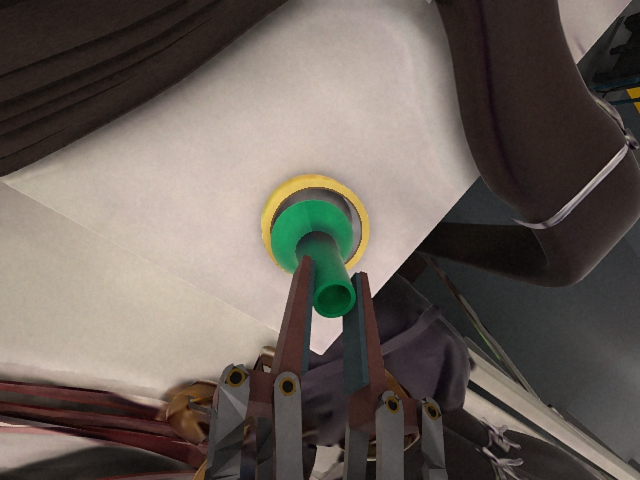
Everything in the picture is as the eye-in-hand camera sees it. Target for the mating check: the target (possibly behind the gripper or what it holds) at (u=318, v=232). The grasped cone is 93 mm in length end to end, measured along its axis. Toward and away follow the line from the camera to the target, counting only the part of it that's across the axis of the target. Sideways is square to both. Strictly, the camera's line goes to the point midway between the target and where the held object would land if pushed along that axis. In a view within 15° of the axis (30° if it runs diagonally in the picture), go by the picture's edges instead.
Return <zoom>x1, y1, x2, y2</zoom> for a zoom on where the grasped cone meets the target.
<zoom>240, 170, 420, 350</zoom>
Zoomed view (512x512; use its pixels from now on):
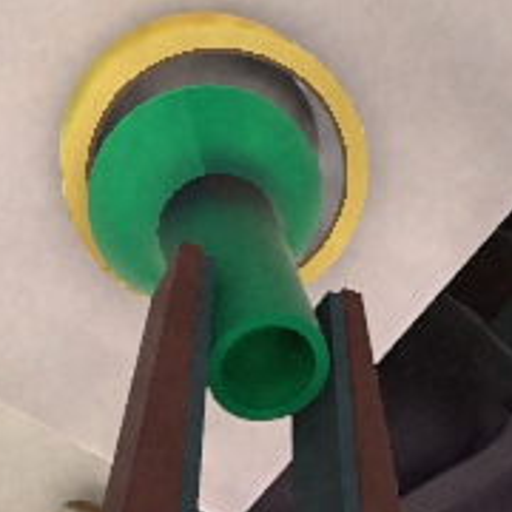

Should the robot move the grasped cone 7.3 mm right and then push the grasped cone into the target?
Yes. It's already straight, so go ahead.

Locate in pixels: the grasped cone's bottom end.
[206, 200]

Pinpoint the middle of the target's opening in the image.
[222, 177]

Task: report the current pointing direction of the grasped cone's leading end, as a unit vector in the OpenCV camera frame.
[-0.15, -0.34, 0.93]

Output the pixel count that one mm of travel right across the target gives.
3.2

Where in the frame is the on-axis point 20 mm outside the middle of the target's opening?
[233, 197]

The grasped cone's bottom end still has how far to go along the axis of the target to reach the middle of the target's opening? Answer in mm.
Unclear from this far: probably 2 to 26 mm. A closer look would help.

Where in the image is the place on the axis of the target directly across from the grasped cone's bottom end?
[227, 187]

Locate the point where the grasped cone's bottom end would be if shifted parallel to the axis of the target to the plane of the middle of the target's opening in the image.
[201, 190]

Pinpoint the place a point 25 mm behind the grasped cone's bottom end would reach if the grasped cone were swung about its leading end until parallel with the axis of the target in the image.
[219, 229]
